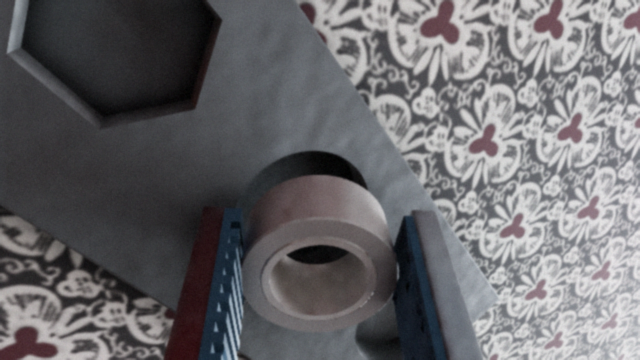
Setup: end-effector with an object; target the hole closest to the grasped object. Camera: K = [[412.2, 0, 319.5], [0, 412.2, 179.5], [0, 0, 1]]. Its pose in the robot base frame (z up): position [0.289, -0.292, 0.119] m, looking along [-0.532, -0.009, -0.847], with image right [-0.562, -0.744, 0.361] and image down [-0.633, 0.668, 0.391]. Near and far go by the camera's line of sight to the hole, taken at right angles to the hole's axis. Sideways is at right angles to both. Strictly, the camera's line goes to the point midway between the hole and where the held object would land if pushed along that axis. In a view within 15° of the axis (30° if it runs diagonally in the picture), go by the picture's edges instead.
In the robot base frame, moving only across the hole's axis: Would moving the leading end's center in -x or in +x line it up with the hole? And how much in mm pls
+x, 0.4 mm
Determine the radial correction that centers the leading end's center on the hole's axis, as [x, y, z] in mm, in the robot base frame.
[0.4, 0.4, 0.0]
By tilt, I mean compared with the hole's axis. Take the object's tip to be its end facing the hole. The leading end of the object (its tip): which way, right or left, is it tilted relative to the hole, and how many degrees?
Right, 20°
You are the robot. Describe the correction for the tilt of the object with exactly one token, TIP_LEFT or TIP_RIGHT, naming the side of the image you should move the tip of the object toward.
TIP_LEFT
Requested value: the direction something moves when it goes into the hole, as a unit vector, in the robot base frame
[0.00, 0.00, -1.00]
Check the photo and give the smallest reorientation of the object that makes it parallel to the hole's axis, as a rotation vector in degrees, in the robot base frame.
[20, -5, 0]
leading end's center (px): (316, 233)
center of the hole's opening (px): (305, 219)
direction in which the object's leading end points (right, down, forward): [-0.04, -0.54, 0.84]
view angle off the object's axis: 40 degrees
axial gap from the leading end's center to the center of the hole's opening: 8.5 mm
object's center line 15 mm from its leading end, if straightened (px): (337, 262)
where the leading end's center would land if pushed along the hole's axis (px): (306, 219)
